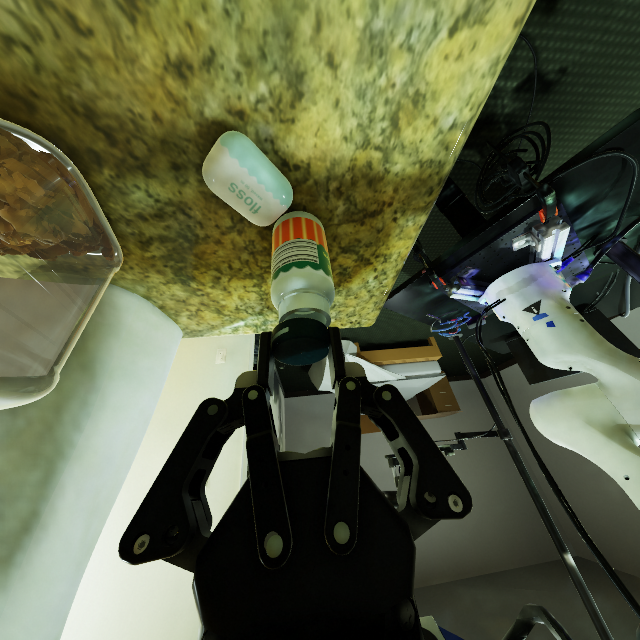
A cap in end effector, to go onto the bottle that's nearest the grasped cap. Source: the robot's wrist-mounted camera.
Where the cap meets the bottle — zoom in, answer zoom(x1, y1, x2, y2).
zoom(240, 260, 370, 390)
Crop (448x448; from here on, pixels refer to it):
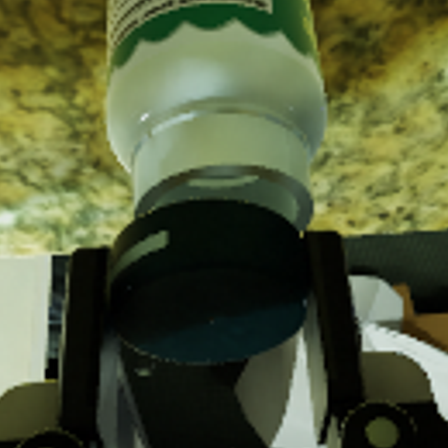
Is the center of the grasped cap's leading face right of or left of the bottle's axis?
Left
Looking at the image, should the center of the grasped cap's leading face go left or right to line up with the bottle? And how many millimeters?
4.1 mm right
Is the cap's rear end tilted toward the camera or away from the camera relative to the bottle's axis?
Toward
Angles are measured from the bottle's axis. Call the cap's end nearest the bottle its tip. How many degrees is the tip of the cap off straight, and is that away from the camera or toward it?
5.8°, away from the camera
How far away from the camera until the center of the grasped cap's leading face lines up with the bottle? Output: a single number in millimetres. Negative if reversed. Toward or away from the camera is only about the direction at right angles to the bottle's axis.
-2.2
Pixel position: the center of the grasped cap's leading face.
(208, 258)
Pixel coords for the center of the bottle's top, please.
(225, 217)
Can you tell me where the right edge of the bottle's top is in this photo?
(315, 210)
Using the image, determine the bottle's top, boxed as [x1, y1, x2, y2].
[133, 164, 313, 261]
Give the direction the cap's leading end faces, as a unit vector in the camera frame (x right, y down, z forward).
[-0.09, -0.78, 0.62]
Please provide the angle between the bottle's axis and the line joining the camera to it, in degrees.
58.0
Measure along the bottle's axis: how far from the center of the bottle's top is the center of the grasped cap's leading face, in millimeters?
8.4 mm
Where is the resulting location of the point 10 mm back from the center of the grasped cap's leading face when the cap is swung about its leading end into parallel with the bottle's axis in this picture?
(211, 302)
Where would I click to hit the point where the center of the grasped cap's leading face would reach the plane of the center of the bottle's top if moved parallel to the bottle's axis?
(206, 224)
